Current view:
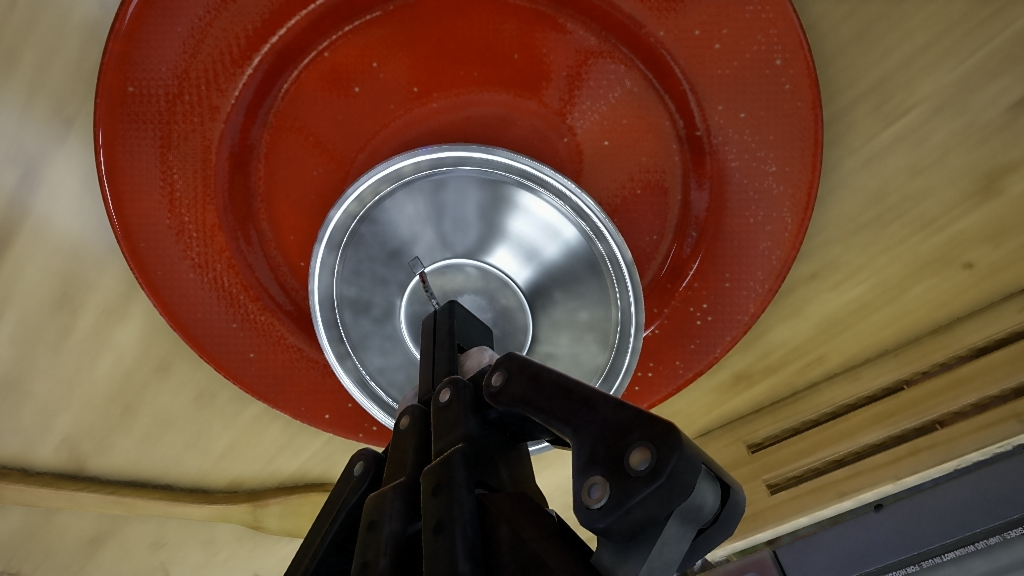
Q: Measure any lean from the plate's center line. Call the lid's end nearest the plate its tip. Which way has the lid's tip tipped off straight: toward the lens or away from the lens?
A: Away from the lens, by 16°.
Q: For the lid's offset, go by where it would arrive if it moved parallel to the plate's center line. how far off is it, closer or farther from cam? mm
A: farther, 12.8 mm
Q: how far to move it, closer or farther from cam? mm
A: closer, 12.8 mm
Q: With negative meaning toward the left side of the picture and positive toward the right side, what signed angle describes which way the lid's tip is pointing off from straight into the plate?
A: +14°
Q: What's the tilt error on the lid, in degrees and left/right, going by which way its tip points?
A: 14° right
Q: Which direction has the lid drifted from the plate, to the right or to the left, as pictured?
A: It has drifted to the left.
